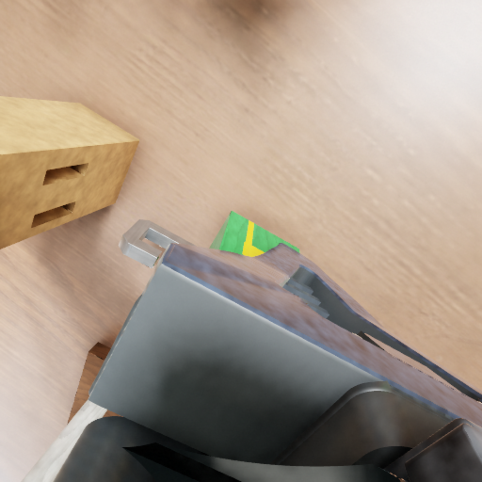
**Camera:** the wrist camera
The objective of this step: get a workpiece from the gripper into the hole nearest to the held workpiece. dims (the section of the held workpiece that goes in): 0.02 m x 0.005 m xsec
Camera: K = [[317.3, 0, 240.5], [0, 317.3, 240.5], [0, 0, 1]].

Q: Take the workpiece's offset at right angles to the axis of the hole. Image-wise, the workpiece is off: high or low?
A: Low

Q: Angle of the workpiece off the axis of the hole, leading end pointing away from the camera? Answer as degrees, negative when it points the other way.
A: -8

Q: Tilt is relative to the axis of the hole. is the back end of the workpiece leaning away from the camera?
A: yes

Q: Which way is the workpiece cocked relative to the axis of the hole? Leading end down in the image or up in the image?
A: Down

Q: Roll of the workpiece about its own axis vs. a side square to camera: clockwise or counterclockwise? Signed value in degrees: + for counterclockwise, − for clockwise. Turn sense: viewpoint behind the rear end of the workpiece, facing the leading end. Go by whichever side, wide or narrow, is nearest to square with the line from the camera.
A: +32

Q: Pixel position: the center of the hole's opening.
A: (67, 173)

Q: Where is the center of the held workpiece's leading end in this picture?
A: (129, 231)

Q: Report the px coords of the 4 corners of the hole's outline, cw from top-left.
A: (46, 170), (88, 162), (84, 175), (42, 185)

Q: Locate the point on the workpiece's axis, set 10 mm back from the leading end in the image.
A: (154, 245)

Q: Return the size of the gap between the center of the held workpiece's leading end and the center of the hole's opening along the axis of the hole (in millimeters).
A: 29.3 mm

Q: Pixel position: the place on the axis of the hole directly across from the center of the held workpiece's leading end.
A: (138, 217)

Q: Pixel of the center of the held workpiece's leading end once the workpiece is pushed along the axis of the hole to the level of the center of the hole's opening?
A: (57, 187)
